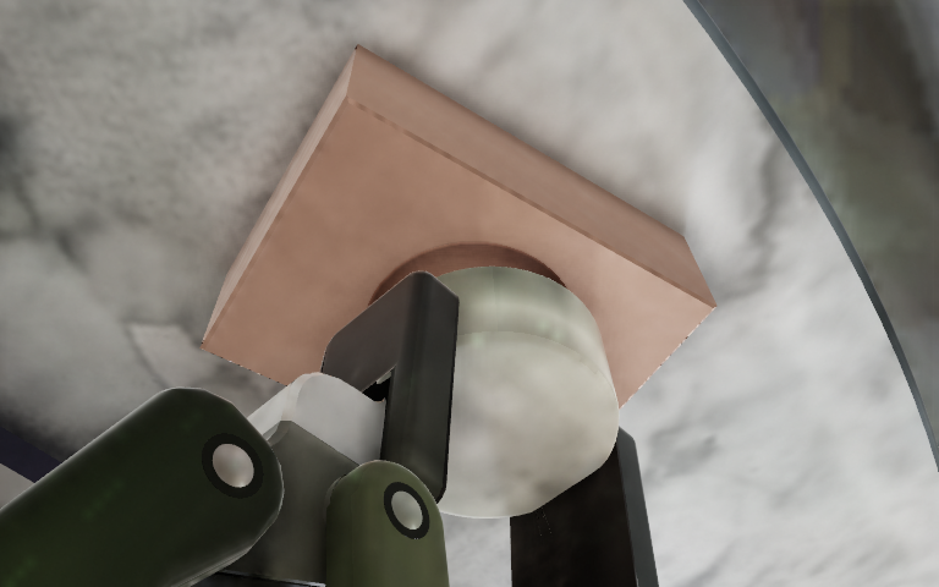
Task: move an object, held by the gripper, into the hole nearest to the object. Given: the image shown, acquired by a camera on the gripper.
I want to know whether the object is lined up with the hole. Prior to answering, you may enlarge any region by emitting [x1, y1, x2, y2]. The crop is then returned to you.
[330, 160, 710, 540]
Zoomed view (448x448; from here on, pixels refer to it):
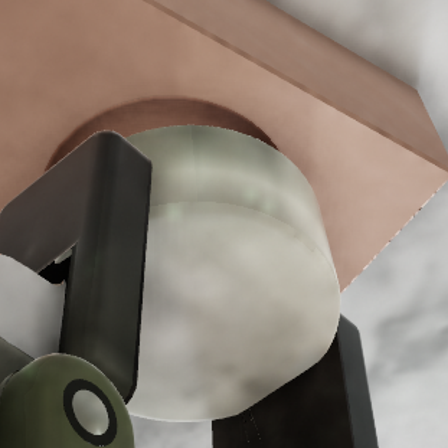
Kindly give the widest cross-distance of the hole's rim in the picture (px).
253
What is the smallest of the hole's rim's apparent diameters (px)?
203
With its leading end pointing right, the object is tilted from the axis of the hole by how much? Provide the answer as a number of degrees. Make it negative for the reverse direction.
0.0
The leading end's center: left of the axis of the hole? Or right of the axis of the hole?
right
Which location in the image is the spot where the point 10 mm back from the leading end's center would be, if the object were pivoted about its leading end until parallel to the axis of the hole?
x=189, y=287
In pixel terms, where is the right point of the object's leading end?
x=321, y=229
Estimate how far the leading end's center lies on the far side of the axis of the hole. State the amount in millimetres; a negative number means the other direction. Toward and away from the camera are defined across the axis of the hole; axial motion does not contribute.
-4.4
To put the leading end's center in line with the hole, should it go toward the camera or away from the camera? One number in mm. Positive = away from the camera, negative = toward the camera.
4.4
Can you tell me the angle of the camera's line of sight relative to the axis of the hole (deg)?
36.3
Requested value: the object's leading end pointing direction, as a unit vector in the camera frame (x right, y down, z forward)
[-0.04, -0.57, 0.82]
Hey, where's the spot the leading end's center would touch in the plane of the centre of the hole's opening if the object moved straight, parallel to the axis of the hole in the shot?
x=180, y=179
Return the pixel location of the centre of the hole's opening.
x=165, y=205
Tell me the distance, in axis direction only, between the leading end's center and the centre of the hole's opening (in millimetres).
13.9
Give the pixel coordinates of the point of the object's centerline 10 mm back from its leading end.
x=189, y=289
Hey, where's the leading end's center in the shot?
x=185, y=238
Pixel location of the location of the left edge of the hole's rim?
x=39, y=214
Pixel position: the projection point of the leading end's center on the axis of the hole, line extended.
x=169, y=265
